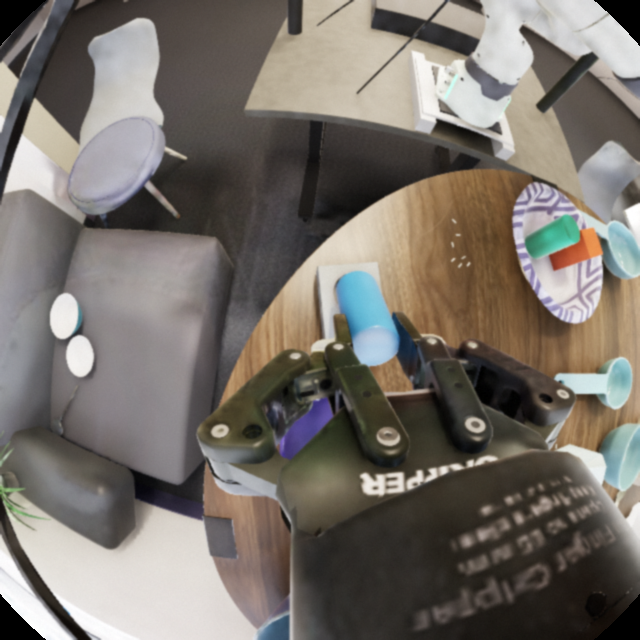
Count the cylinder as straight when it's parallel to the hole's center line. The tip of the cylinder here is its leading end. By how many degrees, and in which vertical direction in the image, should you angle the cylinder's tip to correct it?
43.2° down
